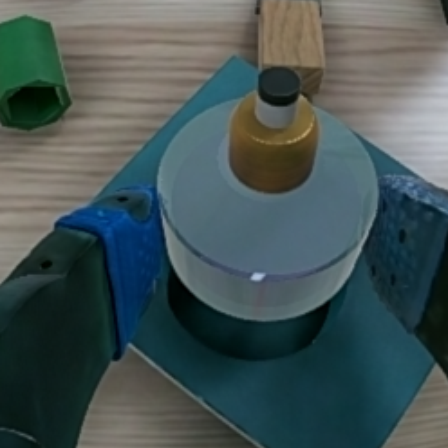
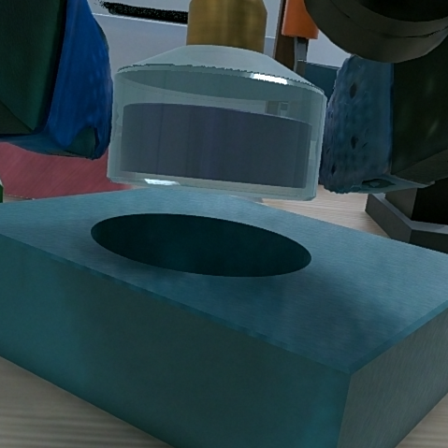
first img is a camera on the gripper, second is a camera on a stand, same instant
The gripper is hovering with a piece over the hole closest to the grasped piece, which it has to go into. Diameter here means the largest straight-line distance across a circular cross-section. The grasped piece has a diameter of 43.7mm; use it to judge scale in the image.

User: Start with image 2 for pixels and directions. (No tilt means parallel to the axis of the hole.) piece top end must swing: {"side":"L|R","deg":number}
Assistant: {"side":"R","deg":2}
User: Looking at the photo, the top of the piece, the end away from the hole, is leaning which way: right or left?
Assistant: left
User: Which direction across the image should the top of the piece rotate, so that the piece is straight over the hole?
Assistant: Right
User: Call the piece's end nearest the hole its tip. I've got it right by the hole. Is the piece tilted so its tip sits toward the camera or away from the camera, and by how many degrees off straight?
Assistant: Tip toward the camera, 9°
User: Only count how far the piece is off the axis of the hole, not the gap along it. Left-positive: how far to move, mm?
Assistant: 0.6 mm
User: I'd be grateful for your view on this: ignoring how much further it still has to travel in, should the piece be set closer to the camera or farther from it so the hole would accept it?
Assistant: closer
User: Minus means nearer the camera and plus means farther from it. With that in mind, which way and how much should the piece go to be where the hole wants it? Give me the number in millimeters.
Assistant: -5.5 mm
